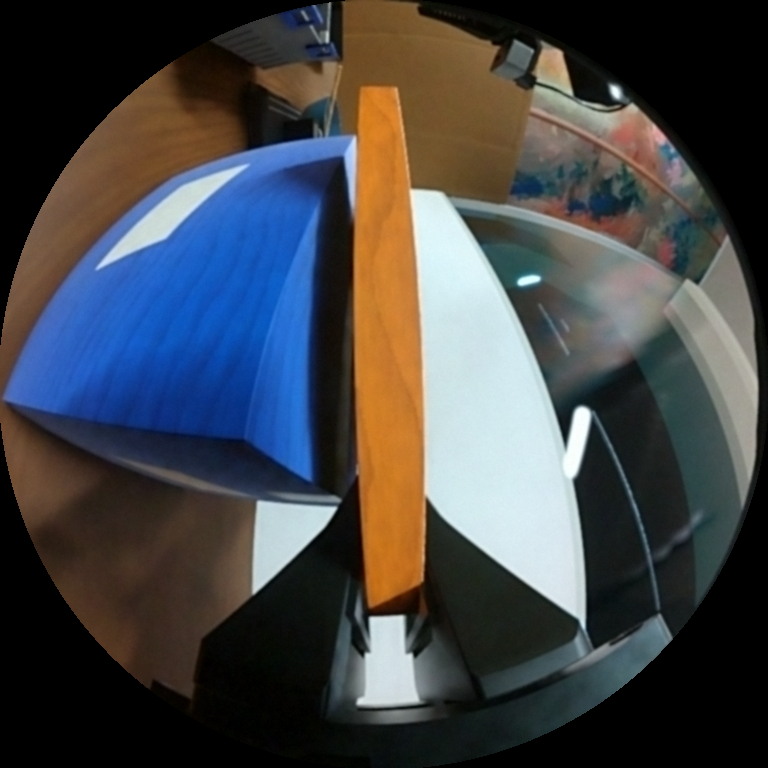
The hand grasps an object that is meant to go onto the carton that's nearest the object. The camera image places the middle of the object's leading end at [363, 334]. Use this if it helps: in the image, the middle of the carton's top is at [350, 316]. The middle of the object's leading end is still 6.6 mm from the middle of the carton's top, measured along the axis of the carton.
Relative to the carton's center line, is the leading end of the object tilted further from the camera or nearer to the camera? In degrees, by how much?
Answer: Nearer, 1°
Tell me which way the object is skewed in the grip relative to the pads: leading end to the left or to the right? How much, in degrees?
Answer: Left, 90°
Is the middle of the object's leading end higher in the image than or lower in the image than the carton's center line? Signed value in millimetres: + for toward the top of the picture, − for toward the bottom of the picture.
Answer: -6.8
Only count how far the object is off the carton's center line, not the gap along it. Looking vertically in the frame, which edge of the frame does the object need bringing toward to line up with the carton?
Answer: The top edge
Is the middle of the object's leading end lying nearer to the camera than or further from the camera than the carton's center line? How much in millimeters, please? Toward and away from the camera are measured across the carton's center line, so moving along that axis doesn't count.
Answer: Hard to tell from this view: somewhere between 29.0 mm nearer and 10.0 mm nearer. A closer look or another angle would help.
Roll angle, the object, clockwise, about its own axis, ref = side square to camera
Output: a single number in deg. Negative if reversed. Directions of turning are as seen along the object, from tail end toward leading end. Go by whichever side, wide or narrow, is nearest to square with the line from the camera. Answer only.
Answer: 12
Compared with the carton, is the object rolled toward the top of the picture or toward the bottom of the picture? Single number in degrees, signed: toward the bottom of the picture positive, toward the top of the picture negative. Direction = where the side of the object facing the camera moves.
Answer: 28
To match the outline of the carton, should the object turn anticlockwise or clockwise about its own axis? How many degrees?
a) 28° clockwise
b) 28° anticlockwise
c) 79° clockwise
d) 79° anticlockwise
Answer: a
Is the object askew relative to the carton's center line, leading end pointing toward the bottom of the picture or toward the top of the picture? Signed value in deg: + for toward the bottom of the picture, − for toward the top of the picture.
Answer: 1
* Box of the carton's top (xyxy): [242, 134, 362, 508]
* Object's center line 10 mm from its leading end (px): [392, 333]
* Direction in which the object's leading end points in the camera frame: [-1.00, 0.03, -0.05]
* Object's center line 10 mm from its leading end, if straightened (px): [392, 334]
